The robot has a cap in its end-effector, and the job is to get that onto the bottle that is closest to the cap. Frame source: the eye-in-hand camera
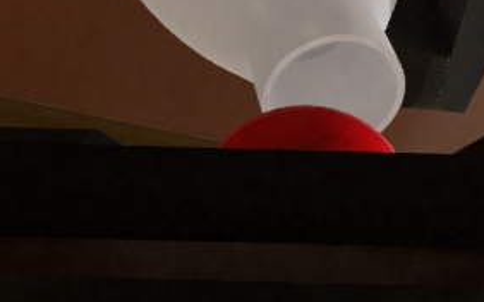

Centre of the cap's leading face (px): (304, 196)
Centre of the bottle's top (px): (334, 96)
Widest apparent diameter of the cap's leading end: 205 px
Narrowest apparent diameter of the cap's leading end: 177 px
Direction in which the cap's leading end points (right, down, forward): [0.03, -0.40, 0.92]
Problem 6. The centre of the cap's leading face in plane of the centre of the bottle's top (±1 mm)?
No
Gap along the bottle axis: 21 mm
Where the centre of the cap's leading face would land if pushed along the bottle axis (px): (278, 112)
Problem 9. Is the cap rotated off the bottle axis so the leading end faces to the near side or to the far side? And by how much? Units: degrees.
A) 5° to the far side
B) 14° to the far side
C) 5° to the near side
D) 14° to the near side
B
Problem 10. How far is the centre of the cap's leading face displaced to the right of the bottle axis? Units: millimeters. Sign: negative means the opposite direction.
-10
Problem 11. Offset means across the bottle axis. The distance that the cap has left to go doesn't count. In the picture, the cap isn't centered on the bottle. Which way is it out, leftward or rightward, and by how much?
Leftward, 10 mm
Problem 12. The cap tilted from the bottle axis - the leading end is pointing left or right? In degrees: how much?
Right, 8°
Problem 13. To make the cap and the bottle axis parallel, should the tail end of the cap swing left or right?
Right
